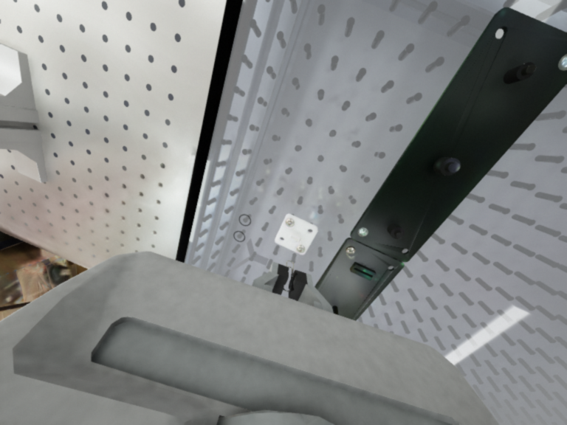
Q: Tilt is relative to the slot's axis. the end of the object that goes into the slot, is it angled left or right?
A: left
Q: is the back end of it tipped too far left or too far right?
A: right
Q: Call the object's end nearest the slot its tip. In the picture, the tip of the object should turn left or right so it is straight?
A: right
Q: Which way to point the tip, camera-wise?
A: Away from the camera.
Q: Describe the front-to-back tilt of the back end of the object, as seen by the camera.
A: Leaning away from the camera
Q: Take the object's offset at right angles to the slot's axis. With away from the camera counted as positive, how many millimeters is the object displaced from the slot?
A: 6 mm
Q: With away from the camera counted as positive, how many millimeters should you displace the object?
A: -6 mm
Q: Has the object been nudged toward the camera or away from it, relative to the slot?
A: Away from it
